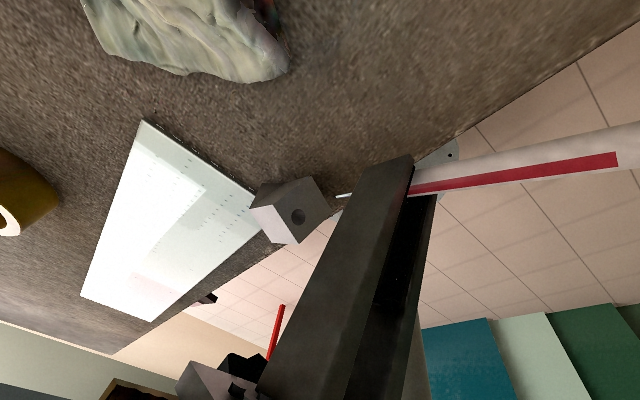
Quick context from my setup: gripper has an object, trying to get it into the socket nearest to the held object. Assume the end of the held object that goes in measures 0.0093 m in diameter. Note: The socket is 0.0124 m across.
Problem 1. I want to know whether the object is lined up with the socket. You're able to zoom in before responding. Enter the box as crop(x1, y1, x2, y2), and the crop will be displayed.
crop(270, 140, 390, 260)
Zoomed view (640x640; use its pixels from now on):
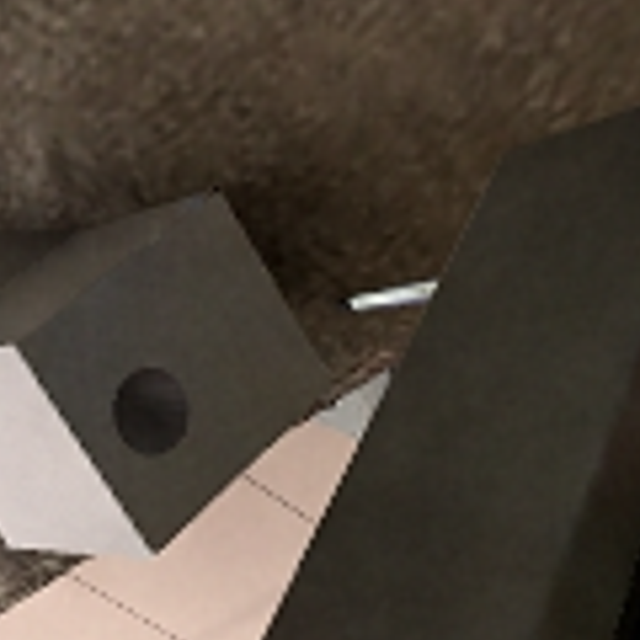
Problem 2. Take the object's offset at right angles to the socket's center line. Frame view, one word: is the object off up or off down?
up
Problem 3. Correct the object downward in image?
Yes
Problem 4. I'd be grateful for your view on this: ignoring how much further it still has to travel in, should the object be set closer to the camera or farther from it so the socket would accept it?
farther
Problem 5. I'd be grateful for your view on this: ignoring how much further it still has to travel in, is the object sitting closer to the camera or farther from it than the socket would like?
closer
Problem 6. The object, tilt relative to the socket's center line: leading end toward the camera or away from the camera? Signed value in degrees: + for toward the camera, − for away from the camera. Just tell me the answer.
0
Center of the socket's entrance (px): (151, 411)
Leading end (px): (338, 306)
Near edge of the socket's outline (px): (113, 417)
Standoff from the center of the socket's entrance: 4.92 cm
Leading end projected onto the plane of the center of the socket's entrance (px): (111, 346)
